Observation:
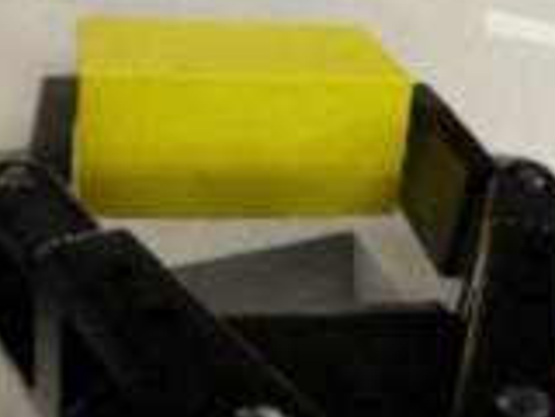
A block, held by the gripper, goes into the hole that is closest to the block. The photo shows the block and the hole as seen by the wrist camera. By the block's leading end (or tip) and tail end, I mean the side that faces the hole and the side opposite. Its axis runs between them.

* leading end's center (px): (229, 183)
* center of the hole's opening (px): (239, 291)
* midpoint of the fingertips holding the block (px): (232, 113)
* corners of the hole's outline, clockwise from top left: (88, 281), (354, 228), (403, 297), (99, 362)
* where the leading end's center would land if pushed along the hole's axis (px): (240, 291)
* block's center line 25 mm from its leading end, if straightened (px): (216, 65)
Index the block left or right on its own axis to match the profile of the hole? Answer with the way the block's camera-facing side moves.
right
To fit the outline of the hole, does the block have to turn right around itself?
yes
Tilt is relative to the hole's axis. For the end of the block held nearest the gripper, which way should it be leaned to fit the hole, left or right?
left
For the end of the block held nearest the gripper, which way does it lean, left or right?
right
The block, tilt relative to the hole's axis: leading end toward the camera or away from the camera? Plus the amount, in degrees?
away, 2.3°
